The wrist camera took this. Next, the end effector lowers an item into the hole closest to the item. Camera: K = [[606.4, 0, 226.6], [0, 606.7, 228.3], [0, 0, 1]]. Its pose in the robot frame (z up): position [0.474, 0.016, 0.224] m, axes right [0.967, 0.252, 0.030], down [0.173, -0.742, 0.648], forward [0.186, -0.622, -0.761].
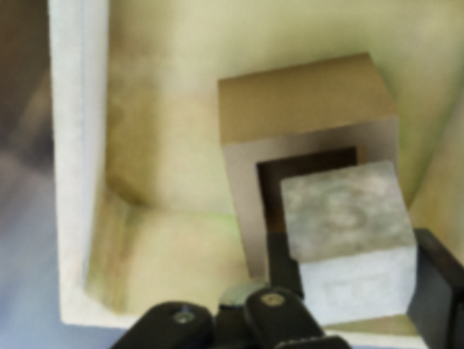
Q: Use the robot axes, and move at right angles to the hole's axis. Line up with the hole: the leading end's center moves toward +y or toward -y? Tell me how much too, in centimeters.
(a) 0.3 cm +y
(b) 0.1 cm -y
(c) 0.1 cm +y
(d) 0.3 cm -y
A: d
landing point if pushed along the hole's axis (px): (335, 192)
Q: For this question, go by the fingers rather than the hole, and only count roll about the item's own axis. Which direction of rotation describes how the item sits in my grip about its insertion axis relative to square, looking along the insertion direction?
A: Counterclockwise
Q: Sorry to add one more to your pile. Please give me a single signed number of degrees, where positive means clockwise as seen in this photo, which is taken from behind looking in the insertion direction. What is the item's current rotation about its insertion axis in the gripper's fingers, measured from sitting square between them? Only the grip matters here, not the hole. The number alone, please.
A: -13
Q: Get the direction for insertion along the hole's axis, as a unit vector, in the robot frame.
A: [0.00, 0.00, -1.00]
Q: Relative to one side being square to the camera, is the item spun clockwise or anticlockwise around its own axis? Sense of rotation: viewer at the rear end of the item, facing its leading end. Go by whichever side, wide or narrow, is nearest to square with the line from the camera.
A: clockwise
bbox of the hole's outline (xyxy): [253, 143, 370, 245]
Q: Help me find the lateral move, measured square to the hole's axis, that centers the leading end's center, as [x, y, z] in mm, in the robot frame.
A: [-5.4, -3.3, 0.0]
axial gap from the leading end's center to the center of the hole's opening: 0.6 cm
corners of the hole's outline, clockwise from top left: (253, 163), (366, 143), (370, 229), (268, 245)
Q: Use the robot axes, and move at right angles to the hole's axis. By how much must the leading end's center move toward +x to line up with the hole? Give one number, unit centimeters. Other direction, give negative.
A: -0.5
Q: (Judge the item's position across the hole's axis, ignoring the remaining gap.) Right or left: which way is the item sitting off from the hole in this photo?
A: right
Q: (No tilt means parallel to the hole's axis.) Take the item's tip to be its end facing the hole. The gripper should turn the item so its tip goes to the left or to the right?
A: So the tip goes to the left.
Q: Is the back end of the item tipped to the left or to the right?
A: left
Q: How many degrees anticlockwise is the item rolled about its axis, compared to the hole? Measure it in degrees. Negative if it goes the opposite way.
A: +2
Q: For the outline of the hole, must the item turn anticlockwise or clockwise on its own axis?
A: clockwise
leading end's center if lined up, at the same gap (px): (317, 210)
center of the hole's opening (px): (314, 197)
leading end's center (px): (339, 205)
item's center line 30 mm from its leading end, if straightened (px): (359, 279)
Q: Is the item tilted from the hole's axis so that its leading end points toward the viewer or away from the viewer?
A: toward
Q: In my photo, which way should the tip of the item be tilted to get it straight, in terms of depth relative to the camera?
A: Away from the camera
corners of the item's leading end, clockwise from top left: (279, 178), (391, 157), (392, 230), (294, 246)
